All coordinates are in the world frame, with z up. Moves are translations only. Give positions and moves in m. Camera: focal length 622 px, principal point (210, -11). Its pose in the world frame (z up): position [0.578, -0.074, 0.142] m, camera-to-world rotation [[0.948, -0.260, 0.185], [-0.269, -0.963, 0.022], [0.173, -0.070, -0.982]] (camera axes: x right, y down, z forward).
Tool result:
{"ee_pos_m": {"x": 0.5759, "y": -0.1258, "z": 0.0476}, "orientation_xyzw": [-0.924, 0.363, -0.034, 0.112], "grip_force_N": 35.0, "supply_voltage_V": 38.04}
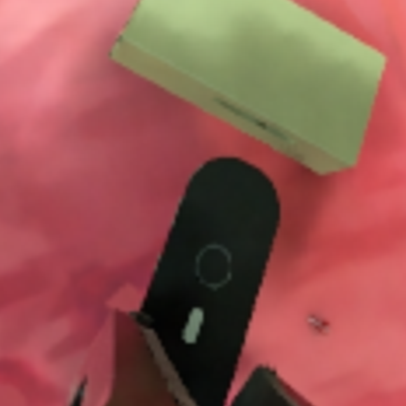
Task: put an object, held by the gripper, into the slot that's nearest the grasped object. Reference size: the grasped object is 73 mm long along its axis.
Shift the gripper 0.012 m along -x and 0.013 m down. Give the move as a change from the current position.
{"x": -0.0120, "y": 0.0000, "z": -0.0130}
